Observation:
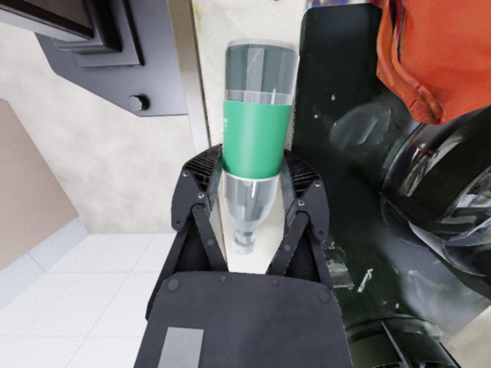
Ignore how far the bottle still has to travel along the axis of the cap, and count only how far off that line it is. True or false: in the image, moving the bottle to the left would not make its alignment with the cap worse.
True
